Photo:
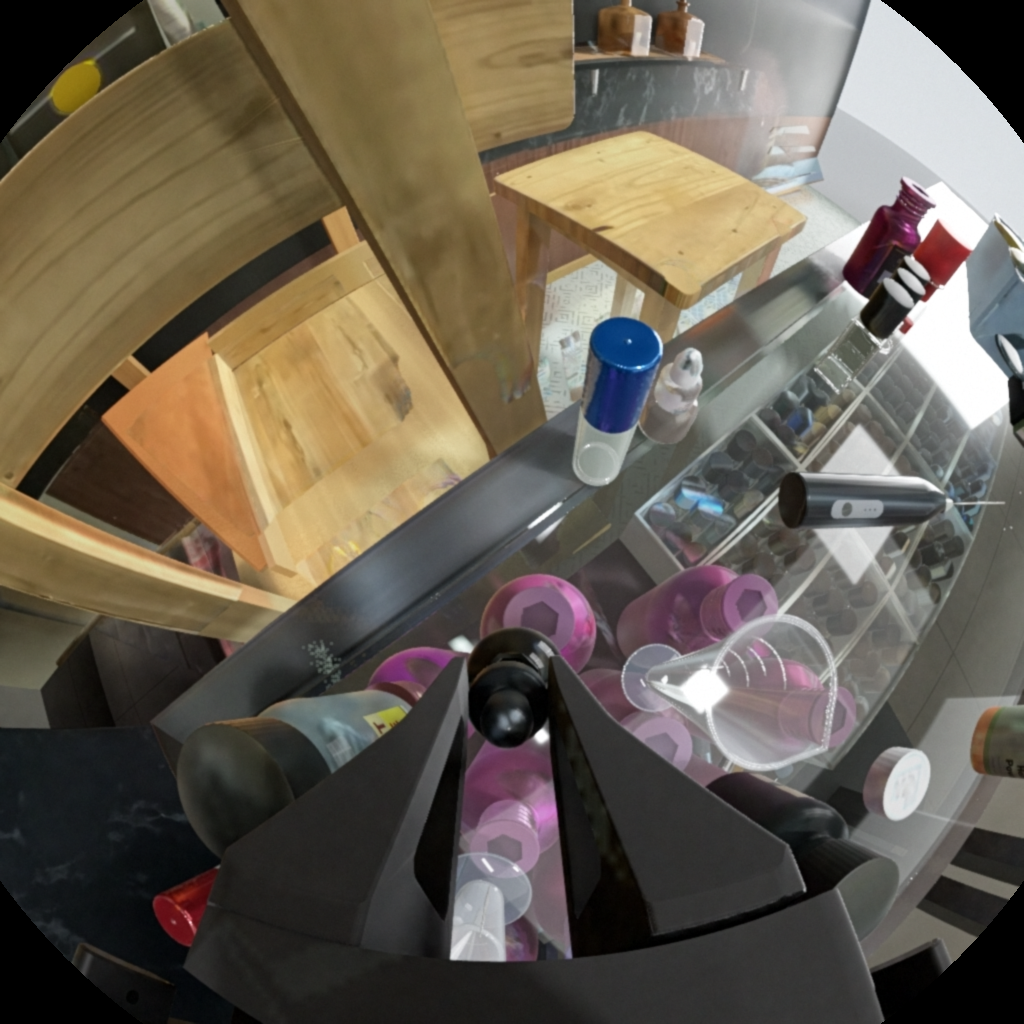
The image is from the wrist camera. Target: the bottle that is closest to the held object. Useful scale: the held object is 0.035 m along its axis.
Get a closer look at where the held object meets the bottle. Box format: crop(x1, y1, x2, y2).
crop(410, 630, 580, 800)
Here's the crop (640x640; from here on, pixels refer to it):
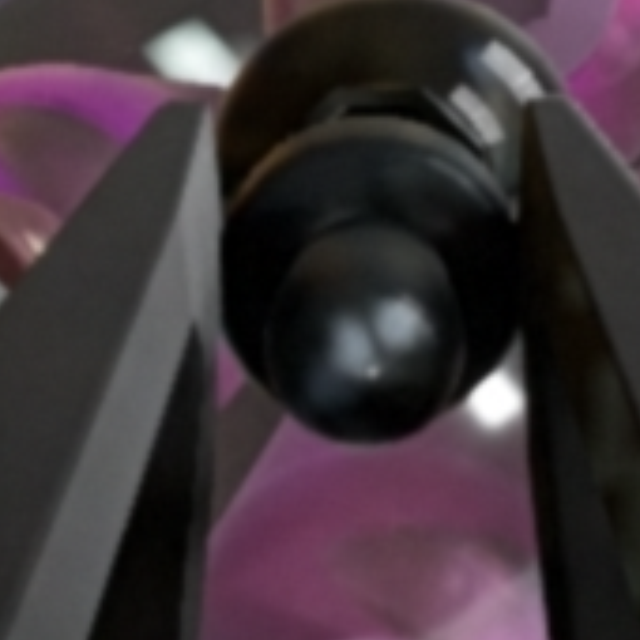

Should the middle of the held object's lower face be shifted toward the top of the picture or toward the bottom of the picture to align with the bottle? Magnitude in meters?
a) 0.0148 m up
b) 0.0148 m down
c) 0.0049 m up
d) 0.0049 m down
c

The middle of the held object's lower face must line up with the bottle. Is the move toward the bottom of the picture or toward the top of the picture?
up

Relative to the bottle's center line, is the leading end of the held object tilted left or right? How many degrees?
left, 3°

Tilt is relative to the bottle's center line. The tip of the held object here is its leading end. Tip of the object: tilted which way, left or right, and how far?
3° to the left

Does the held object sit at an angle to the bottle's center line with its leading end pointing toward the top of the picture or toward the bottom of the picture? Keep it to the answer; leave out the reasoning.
up

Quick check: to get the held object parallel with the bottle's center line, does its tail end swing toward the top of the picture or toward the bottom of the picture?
up

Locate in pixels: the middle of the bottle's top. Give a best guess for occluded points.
(377, 190)

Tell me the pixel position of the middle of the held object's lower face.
(371, 254)

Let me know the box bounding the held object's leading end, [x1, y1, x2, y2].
[226, 114, 515, 389]

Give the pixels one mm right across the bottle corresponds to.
13.1

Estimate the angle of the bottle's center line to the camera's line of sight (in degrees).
5°

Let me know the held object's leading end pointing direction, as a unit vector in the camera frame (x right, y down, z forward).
[0.01, 0.22, 0.98]

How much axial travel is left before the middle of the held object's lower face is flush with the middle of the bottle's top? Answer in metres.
Unclear when looking along the axis: roughly 0.0000 to 0.0050 m. A side view would help.

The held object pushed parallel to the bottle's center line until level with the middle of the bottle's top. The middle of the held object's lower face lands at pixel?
(372, 252)

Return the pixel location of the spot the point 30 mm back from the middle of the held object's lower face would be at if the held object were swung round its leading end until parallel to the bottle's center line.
(334, 301)
